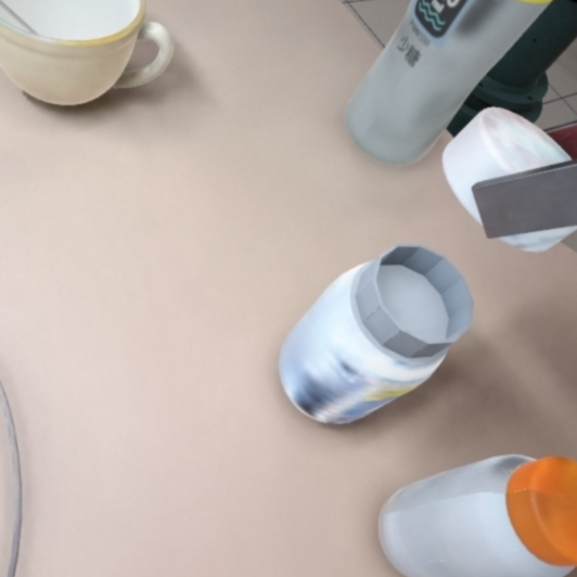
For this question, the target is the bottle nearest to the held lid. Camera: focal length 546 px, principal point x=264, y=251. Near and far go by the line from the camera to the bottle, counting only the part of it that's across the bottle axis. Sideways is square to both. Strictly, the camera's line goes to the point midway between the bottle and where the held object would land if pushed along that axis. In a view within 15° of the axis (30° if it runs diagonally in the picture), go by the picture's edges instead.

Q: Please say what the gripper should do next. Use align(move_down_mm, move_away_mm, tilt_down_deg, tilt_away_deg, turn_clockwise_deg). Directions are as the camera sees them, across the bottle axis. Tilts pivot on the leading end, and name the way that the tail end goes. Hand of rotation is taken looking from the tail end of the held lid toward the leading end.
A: align(9.2, -21.2, -2, -12, 0)
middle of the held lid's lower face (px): x=496, y=195
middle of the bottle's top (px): x=424, y=291
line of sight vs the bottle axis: 43 deg
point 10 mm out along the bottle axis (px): x=438, y=280
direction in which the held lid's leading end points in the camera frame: [-0.46, 0.56, 0.69]
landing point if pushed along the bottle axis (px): x=436, y=250
